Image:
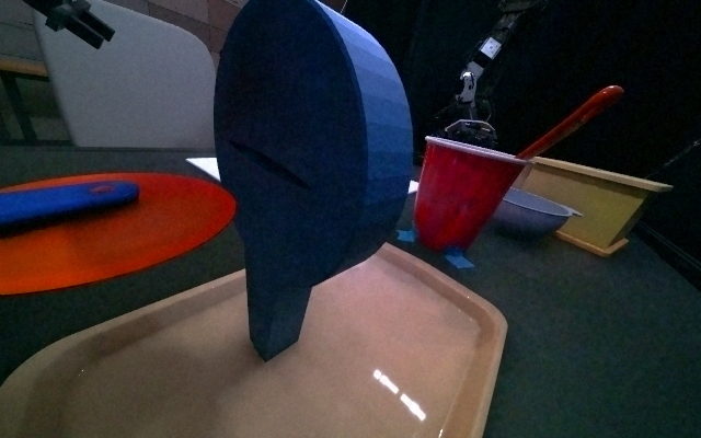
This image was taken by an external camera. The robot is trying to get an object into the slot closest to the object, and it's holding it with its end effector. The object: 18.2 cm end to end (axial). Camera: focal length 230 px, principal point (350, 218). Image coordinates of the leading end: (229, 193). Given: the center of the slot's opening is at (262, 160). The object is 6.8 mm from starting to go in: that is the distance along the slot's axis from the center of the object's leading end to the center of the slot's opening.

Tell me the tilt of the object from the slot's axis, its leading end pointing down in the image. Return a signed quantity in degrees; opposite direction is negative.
-3.0

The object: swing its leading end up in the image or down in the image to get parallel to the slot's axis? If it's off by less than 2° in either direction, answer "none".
down

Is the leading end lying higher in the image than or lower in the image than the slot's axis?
lower

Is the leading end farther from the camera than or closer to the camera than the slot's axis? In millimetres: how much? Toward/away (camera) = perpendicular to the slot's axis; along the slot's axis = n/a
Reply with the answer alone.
farther, 14.5 mm

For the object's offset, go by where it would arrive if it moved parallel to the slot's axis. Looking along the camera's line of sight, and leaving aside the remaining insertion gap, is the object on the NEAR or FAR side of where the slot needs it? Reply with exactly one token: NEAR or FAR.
FAR

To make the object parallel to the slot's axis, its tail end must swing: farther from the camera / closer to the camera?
closer
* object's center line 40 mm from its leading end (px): (51, 220)
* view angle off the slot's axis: 63.2°
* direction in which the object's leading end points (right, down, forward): [0.70, -0.24, 0.68]
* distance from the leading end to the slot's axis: 17.6 mm
